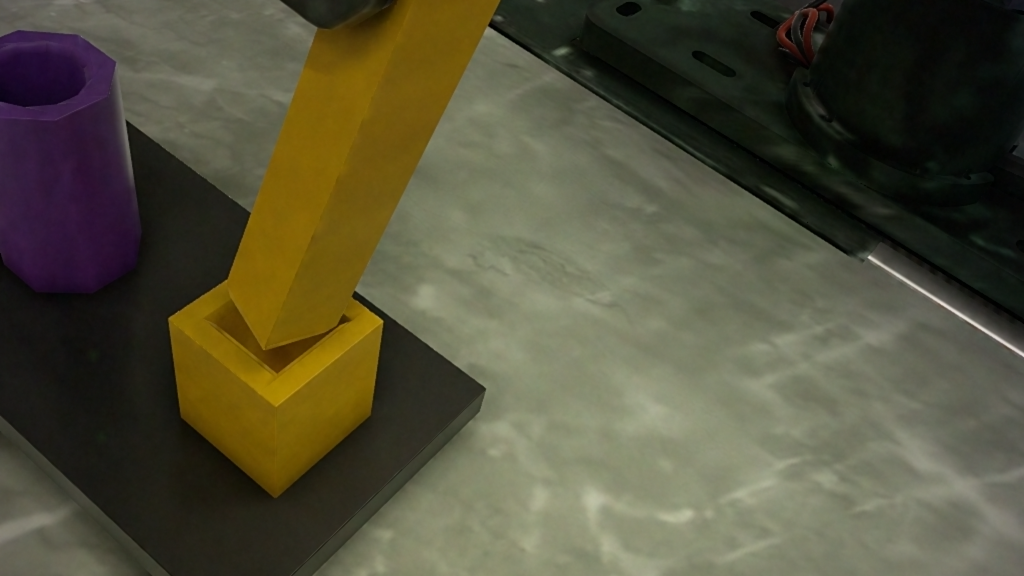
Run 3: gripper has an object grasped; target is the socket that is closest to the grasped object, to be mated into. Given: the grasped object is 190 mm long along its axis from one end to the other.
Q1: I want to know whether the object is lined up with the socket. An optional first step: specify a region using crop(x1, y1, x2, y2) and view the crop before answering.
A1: crop(40, 150, 460, 570)
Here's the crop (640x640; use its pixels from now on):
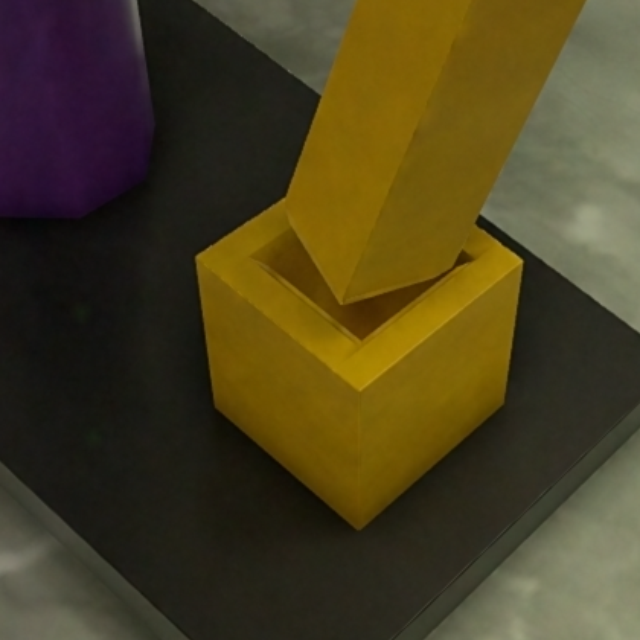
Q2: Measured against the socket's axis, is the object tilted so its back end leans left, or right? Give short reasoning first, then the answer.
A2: Leading end at (362, 250)
30 mm back along its center line: (443, 63)
If it were straight, that would be at (364, 52)
The difference has a component of 79.5 px right
At about 10.58 px/mm, that's 79.5 / 10.58 = 7.5 mm
Its back end leans asin(7.5 / 30) = 14° that way, so its leading end points left
=> right
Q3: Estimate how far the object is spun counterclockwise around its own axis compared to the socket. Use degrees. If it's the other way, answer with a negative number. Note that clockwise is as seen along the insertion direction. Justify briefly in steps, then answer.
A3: Across its leading end, its midline runs from (335, 207) to (391, 295)
Matched to the socket, that would run from (322, 212) to (403, 290)
So it's rolled about 15° clockwise
=> -15
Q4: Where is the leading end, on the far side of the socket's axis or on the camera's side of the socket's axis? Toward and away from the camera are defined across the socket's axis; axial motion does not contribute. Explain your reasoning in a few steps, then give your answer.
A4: Leading end at (362, 250), socket at (363, 258)
Gap along the axis ≈ 4.0 mm
Pushed straight in, it lands at (362, 273)
Its miss has a component of 15.0 px towards the camera
Scale that way ≈ 6.83 px/mm
Offset = 15.0 / 6.83 = 2.2 mm
=> camera's side
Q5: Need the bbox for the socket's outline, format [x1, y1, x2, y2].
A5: [253, 180, 469, 343]
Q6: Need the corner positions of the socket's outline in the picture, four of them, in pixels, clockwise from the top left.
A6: (253, 256), (366, 180), (469, 259), (360, 343)
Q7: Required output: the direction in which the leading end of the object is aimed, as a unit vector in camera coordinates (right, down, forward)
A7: [-0.43, 0.63, 0.65]
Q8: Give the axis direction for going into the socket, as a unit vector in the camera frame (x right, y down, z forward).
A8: [-0.19, 0.66, 0.73]
